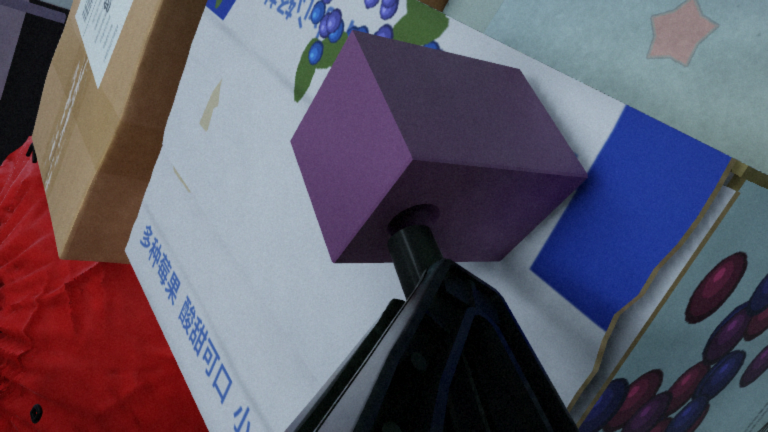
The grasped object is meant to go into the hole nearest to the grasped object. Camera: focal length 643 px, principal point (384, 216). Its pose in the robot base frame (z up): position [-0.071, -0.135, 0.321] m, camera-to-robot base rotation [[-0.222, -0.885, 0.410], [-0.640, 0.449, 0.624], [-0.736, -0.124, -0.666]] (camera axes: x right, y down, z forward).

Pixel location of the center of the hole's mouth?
(413, 221)

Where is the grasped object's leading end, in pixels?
(409, 238)

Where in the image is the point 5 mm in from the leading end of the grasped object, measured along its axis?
(417, 260)

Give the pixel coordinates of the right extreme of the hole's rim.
(439, 209)

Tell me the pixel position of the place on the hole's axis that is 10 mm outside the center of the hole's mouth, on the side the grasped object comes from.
(432, 263)

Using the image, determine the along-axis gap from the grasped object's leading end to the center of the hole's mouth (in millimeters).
4.0 mm

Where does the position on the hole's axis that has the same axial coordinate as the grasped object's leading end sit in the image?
(420, 237)

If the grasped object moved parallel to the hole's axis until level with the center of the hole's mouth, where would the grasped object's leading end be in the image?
(402, 221)

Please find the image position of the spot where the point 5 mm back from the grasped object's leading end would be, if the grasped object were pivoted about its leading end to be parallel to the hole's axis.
(418, 259)

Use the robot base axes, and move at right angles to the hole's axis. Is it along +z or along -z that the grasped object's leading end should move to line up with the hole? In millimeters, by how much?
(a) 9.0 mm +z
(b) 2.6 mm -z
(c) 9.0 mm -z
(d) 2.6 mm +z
b

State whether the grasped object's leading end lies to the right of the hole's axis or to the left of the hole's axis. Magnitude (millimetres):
Left, 2.1 mm

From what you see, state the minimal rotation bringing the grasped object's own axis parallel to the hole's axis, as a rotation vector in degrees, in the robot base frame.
[0, -1, 1]

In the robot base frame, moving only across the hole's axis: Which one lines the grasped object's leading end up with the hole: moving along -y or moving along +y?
-y

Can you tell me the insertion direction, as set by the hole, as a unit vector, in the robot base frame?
[0.99, 0.17, 0.00]

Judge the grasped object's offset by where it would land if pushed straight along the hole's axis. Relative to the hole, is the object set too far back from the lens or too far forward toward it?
Too far forward toward the lens, 1.6 mm.

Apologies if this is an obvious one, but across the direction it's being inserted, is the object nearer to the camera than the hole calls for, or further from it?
nearer
